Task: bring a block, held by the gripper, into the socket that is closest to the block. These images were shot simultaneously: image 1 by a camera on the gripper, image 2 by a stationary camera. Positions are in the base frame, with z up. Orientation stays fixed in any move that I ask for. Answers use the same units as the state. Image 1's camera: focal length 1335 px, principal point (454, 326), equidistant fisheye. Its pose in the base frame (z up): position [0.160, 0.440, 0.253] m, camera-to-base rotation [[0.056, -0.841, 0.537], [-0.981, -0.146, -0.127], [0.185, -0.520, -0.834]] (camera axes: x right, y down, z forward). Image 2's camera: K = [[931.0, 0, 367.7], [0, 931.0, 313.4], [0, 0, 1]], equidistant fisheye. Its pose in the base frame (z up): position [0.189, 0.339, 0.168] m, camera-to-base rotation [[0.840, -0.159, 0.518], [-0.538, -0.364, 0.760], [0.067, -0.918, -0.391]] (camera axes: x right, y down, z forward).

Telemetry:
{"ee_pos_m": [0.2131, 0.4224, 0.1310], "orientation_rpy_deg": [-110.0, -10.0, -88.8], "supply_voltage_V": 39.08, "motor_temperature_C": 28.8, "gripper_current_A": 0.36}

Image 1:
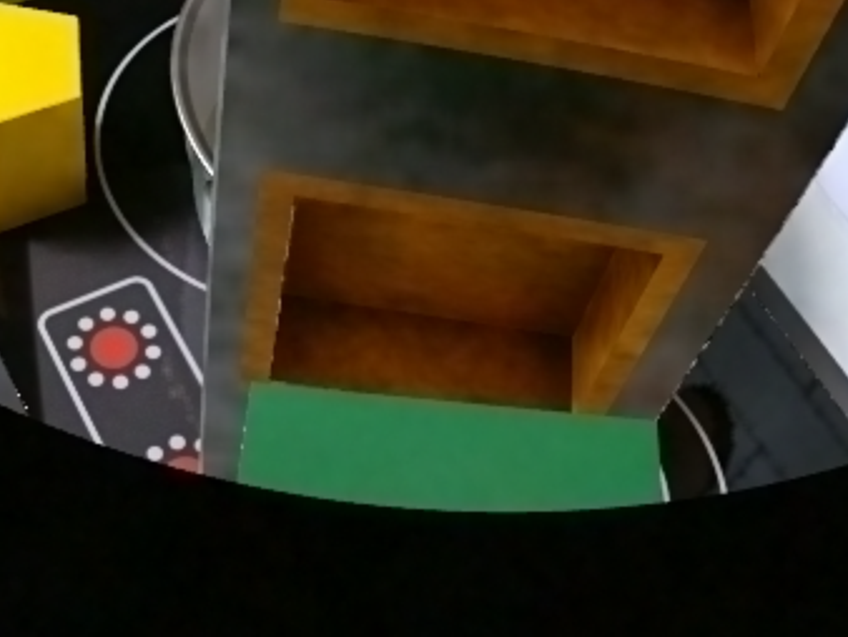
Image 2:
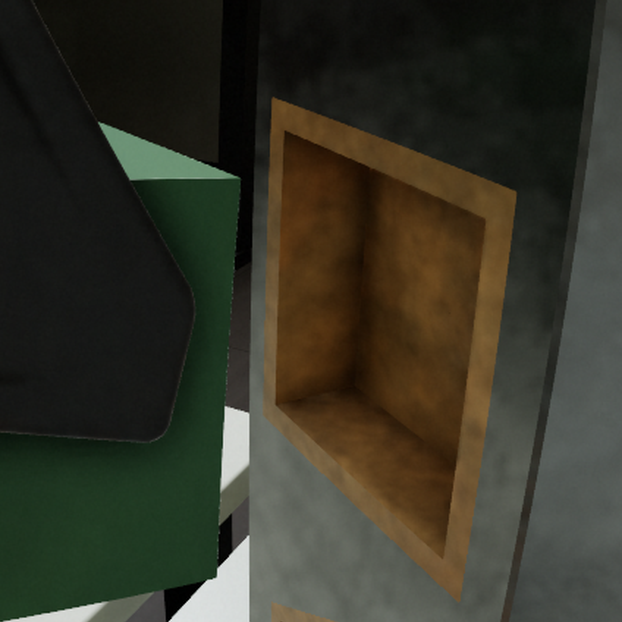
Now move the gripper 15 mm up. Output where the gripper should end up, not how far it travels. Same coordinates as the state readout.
[0.2131, 0.4224, 0.1460]
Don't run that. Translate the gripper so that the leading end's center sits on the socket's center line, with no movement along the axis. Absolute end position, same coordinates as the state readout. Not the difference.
[0.2131, 0.4214, 0.1262]
